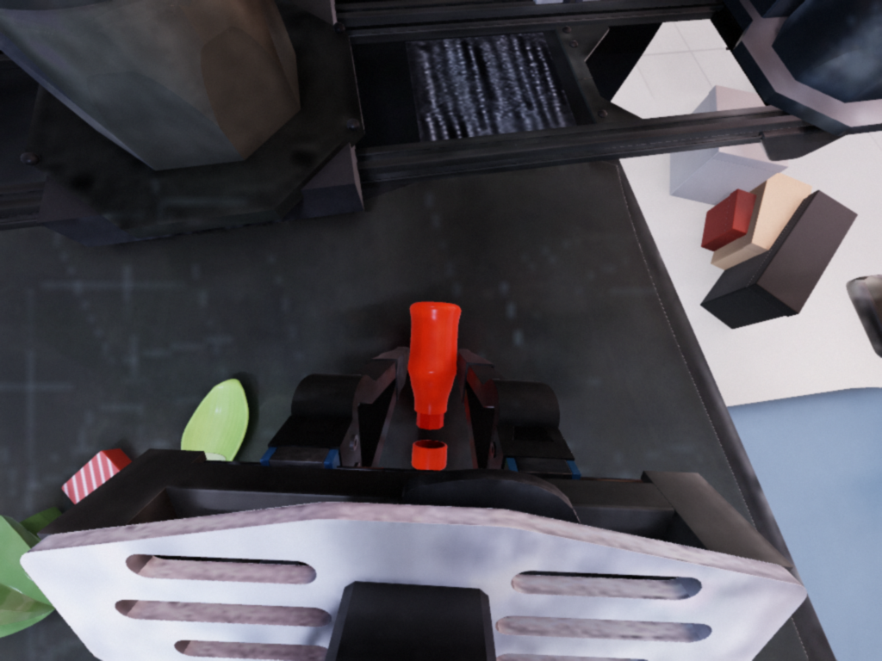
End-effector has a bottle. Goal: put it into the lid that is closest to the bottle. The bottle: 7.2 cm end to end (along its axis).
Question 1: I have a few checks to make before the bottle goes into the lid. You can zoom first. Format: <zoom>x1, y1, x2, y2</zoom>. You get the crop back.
<zoom>350, 300, 510, 460</zoom>
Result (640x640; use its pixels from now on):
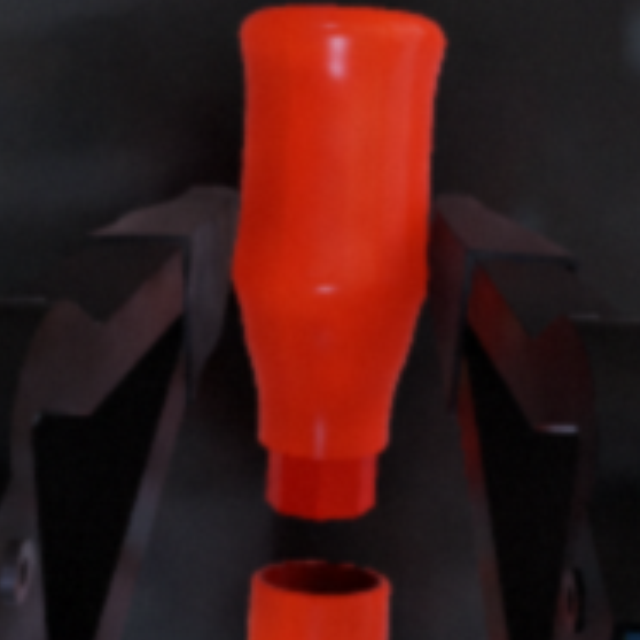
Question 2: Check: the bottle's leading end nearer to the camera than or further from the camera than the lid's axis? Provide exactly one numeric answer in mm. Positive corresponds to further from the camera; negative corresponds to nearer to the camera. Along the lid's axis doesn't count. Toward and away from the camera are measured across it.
-1.5
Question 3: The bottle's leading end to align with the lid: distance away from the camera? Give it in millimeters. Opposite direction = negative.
+1.5
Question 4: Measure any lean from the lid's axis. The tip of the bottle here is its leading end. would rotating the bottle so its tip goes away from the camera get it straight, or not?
no
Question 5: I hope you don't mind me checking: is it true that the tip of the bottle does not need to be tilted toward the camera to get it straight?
No
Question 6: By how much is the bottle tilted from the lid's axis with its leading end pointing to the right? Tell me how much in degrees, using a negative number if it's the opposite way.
0
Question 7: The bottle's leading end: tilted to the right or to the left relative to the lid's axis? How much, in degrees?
0°
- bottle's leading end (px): (320, 502)
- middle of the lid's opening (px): (321, 577)
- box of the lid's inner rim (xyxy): [262, 563, 379, 594]
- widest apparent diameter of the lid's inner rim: 116 px
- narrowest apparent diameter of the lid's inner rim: 31 px
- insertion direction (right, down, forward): [-0.05, 0.99, -0.15]
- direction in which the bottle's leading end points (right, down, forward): [-0.05, 1.00, -0.02]
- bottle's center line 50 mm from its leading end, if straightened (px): (339, 164)
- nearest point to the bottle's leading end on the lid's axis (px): (325, 500)
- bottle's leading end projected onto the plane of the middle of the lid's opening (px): (315, 580)
